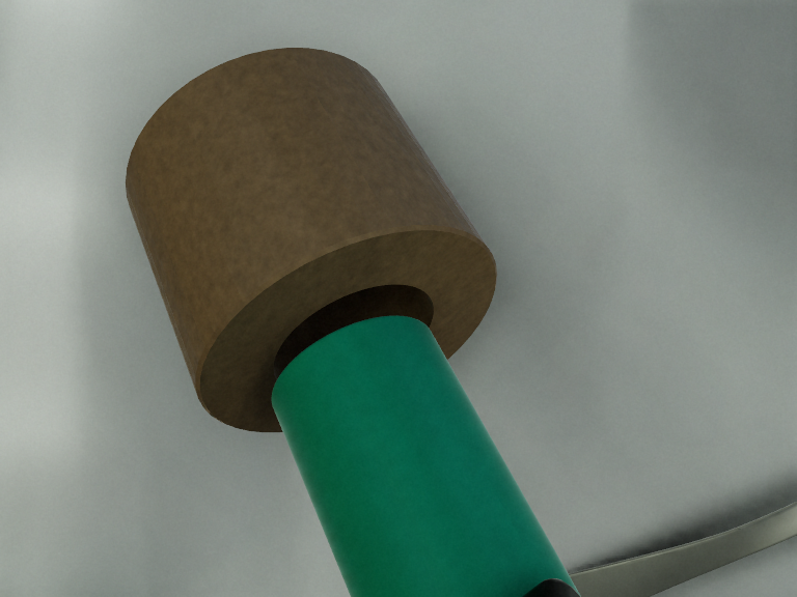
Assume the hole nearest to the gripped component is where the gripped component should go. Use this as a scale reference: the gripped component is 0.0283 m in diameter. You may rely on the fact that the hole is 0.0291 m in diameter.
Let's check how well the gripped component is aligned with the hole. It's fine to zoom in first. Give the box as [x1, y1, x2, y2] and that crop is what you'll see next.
[120, 157, 560, 597]
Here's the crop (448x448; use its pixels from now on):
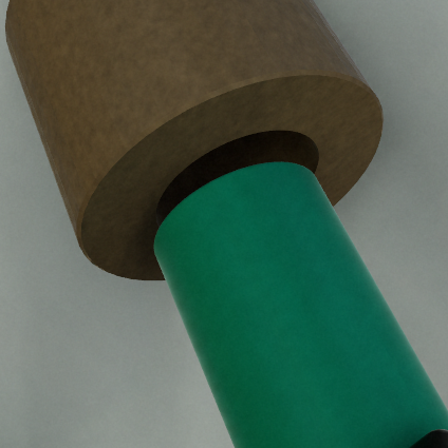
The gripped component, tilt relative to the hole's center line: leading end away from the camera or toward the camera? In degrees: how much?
0°
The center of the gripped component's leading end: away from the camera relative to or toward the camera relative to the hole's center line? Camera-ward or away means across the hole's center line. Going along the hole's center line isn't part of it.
Toward
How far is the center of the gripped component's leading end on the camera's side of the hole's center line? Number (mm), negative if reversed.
2
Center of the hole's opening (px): [239, 188]
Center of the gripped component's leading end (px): [237, 217]
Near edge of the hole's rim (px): [219, 146]
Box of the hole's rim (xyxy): [155, 130, 318, 241]
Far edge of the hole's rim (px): [256, 224]
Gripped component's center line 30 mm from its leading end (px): [319, 385]
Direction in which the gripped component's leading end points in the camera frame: [-0.42, -0.75, 0.51]
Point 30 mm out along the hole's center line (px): [319, 347]
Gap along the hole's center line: 6 mm
